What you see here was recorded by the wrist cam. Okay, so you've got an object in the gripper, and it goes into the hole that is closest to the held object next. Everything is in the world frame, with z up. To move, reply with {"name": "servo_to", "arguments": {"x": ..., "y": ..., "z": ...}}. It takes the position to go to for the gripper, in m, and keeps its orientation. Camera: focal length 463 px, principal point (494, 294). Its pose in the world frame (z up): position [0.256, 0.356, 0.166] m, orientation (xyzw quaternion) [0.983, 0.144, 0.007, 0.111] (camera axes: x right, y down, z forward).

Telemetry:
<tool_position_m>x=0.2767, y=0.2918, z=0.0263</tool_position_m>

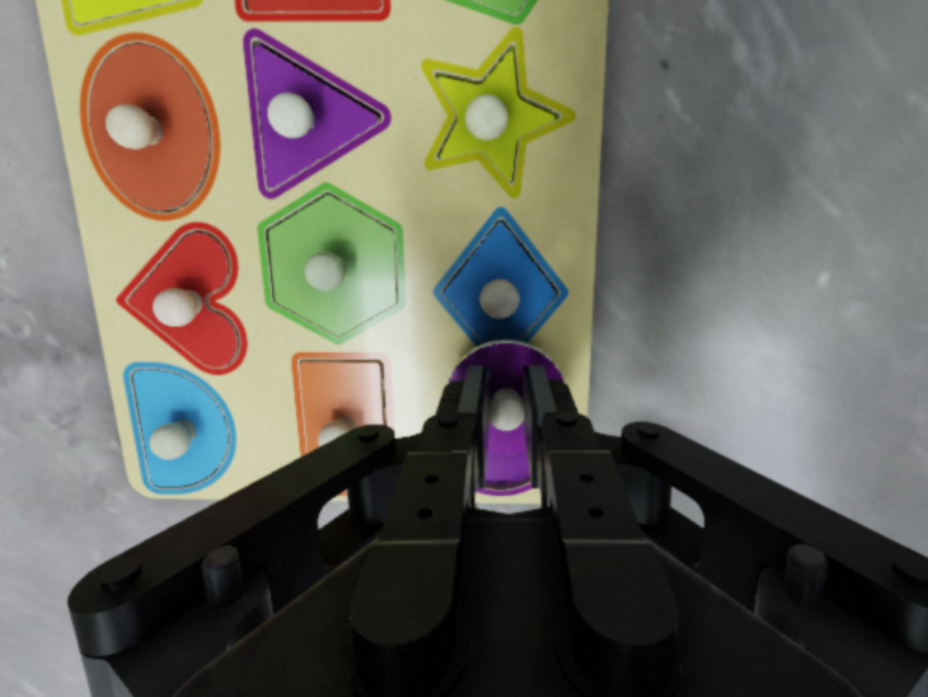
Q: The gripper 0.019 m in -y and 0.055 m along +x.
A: {"name": "servo_to", "arguments": {"x": 0.3317, "y": 0.2728, "z": 0.0263}}
